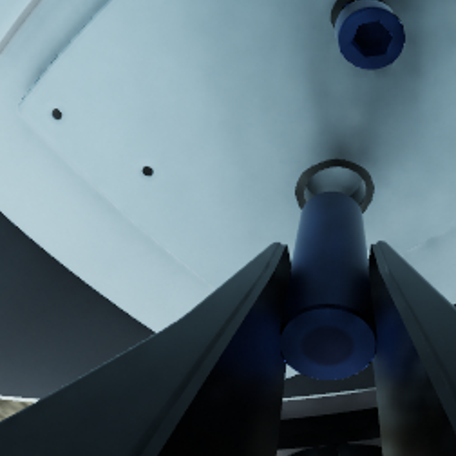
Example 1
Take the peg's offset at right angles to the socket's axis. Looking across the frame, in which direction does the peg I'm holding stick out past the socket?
To the left.
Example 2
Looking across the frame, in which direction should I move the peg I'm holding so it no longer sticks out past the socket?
To the right.
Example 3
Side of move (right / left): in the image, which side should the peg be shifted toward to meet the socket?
Right
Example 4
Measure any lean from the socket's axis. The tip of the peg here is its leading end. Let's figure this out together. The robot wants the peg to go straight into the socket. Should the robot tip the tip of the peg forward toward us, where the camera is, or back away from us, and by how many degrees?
Forward toward us, 16 degrees.
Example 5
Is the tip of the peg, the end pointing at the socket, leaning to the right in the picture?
Yes
